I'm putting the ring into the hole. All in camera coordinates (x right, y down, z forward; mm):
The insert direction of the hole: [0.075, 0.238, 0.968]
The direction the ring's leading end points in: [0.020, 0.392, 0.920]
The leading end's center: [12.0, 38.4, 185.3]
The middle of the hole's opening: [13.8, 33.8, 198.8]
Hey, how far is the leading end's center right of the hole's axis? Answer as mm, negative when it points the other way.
-0.9

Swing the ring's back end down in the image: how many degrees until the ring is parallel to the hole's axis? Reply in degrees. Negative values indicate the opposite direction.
9

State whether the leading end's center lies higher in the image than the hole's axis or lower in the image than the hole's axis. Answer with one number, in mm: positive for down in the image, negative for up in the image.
7.7

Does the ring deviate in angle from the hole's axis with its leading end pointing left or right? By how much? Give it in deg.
Left, 3°
